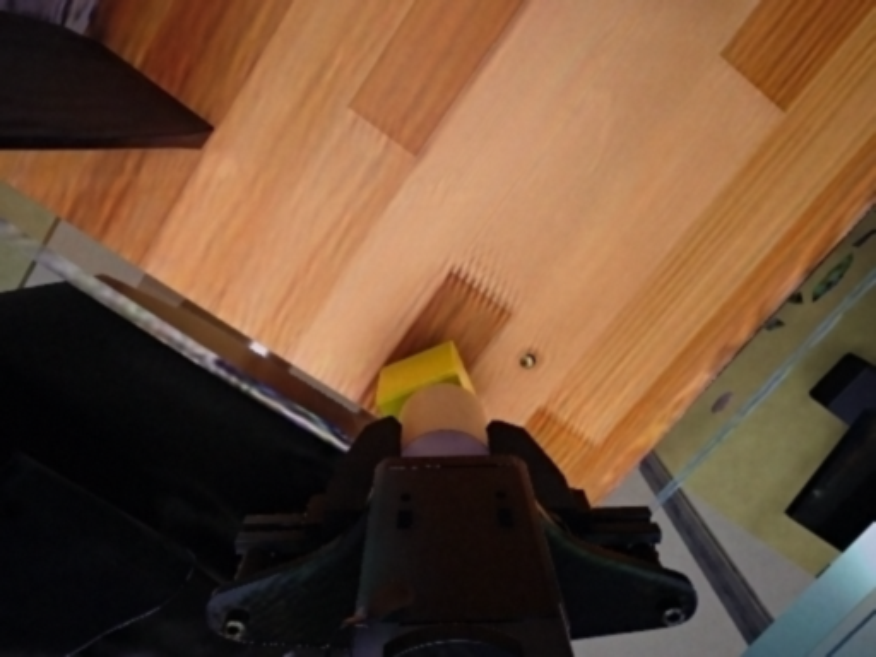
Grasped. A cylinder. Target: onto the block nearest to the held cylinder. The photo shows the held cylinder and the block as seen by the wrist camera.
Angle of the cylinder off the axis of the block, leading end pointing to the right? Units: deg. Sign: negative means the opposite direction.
1
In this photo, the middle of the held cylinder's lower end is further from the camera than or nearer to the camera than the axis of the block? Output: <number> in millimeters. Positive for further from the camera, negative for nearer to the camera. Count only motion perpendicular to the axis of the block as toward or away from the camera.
-2.1
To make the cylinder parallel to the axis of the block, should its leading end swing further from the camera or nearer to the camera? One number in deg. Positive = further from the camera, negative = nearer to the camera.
2
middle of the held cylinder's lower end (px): (442, 422)
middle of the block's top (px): (430, 420)
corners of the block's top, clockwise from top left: (374, 401), (455, 369), (486, 438), (407, 468)
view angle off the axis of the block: 27°
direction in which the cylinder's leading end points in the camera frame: [-0.01, -0.35, 0.94]
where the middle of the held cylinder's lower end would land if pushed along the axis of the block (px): (442, 414)
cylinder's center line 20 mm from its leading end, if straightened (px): (445, 453)
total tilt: 2°
